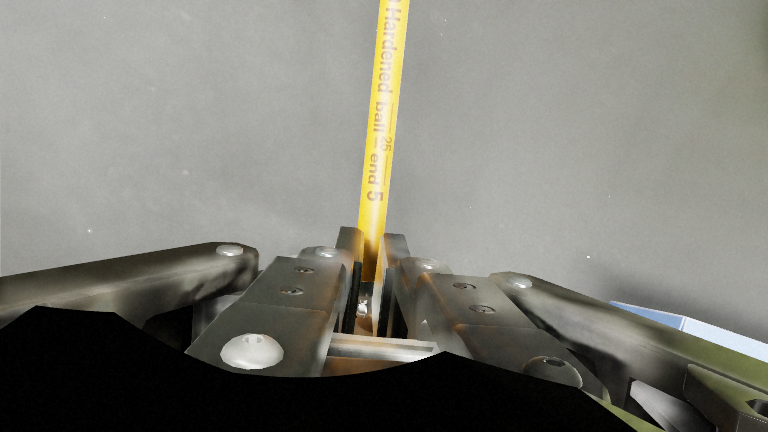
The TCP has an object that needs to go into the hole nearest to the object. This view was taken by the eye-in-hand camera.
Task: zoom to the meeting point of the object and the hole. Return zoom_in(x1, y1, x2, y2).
zoom_in(300, 220, 440, 360)
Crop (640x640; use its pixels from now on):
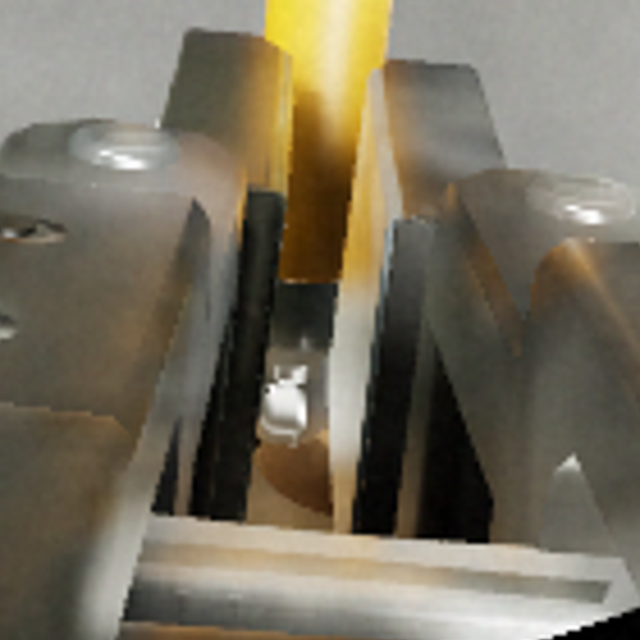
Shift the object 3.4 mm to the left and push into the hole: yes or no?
No. That move goes the wrong way. Swing the object's back end 11 degrees to the right and 11 degrees toward the viewer, pivoting on its leading end. Move the object 3.4 mm to the right. Then slide it straight in.
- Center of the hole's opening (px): (328, 471)
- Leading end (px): (284, 435)
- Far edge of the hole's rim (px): (339, 432)
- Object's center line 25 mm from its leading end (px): (322, 54)
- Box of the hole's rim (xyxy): [256, 426, 399, 517]
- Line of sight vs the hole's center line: 57 degrees
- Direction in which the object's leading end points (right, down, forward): [-0.10, 0.98, 0.16]
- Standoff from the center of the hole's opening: 1.5 mm
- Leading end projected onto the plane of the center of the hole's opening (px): (278, 455)
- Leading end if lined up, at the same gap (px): (334, 451)
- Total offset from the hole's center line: 3.4 mm
